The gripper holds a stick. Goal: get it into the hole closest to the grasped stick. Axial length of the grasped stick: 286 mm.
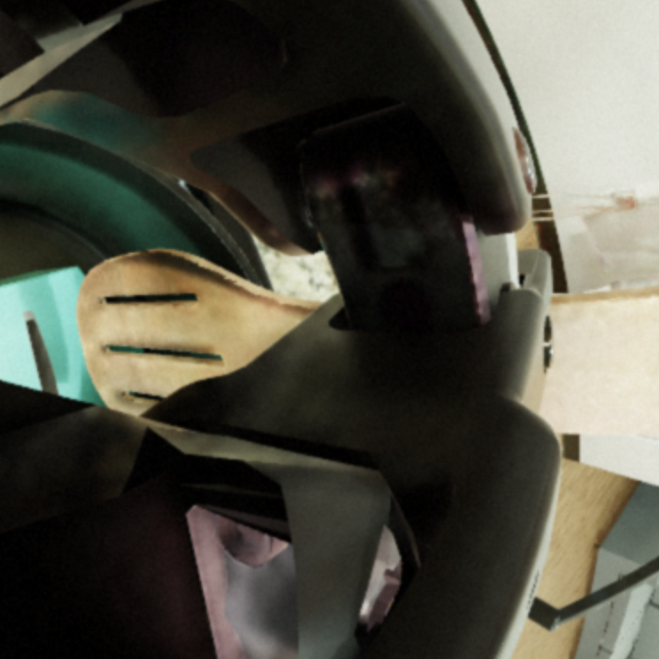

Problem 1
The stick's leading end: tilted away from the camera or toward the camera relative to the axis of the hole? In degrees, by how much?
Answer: 0°

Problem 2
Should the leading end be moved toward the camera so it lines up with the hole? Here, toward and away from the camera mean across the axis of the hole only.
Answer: Yes

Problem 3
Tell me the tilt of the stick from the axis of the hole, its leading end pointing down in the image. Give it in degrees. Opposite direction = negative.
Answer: +1

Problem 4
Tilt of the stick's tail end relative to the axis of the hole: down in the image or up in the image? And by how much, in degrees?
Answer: Up, 1°

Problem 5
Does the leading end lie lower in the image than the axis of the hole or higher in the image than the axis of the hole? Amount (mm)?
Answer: Higher, 17.5 mm

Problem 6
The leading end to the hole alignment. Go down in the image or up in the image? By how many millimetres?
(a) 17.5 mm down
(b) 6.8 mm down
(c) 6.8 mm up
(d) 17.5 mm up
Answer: a

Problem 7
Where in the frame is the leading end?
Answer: (84, 345)

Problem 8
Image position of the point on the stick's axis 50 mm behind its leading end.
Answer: (189, 353)

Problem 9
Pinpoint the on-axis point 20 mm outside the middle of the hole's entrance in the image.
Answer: (80, 398)

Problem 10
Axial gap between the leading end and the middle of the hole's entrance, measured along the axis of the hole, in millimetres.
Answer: 12.4 mm

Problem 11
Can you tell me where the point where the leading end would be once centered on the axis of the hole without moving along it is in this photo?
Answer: (68, 394)

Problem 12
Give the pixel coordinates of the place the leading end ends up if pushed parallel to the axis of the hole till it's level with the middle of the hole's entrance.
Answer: (65, 343)
